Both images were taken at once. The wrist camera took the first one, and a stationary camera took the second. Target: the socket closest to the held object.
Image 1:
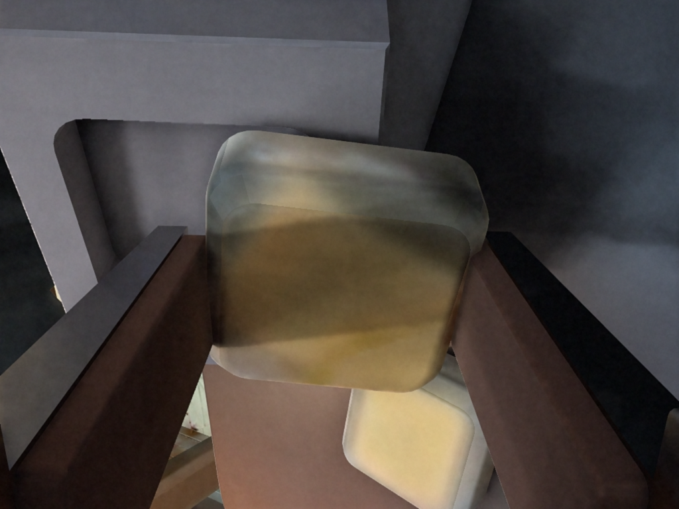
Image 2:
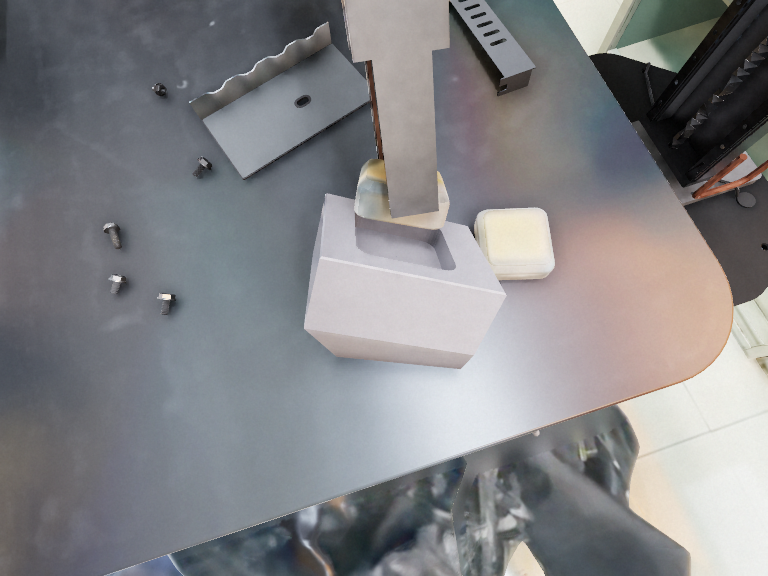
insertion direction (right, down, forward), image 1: [0.02, -0.68, 0.73]
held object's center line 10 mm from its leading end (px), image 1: [336, 292]
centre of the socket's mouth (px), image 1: [200, 228]

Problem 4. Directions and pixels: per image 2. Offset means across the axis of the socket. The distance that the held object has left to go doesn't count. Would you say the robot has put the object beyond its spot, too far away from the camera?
Yes

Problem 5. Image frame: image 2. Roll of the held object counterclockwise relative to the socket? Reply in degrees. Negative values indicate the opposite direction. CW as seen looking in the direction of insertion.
-6
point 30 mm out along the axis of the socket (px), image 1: [151, 408]
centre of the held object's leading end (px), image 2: [398, 207]
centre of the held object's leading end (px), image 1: [337, 246]
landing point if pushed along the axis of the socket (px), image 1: [337, 232]
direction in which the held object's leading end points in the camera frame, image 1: [0.00, -0.61, 0.79]

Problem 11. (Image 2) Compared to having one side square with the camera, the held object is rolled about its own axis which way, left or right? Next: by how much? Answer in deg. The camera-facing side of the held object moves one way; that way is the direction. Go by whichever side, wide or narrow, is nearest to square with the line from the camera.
right, 5°
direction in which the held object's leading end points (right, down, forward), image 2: [-0.17, 0.82, 0.54]
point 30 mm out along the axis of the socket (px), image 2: [431, 155]
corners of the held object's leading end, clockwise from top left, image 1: [218, 122], [485, 154], [428, 342], [215, 321]

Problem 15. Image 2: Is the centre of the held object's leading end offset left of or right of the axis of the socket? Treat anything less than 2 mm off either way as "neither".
left

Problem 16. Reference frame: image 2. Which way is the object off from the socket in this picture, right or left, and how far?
Left, 5.1 mm
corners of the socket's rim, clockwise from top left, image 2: [353, 206], [439, 226], [459, 273], [356, 251]
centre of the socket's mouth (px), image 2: [403, 237]
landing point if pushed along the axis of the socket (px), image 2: [396, 214]
